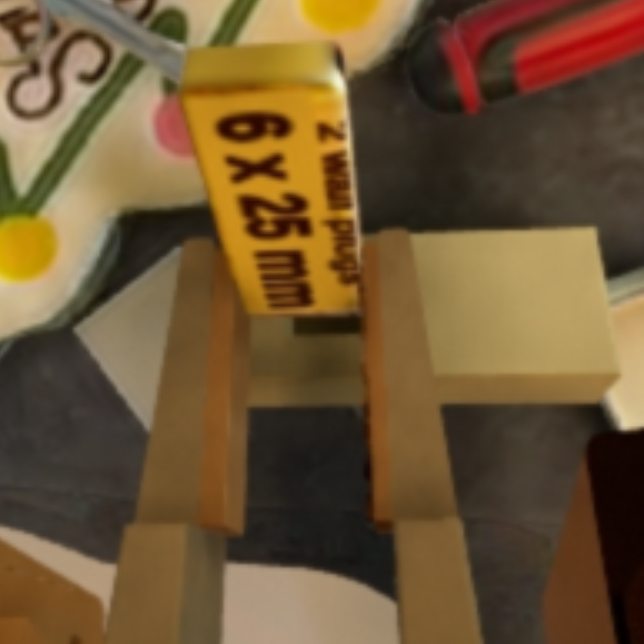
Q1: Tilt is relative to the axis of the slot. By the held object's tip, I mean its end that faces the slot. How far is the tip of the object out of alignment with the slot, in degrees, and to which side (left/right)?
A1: 3 degrees, left

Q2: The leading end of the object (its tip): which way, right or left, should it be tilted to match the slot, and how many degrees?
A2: Right, 3°

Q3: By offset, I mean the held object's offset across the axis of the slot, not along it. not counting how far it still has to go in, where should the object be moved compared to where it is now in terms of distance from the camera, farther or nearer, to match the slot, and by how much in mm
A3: farther, 0.9 mm

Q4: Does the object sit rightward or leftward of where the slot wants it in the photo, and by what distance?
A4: Leftward, 5.3 mm

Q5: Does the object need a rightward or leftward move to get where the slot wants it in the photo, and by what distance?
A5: Rightward, 5.3 mm

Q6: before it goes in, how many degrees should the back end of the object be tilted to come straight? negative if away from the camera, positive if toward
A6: +12°
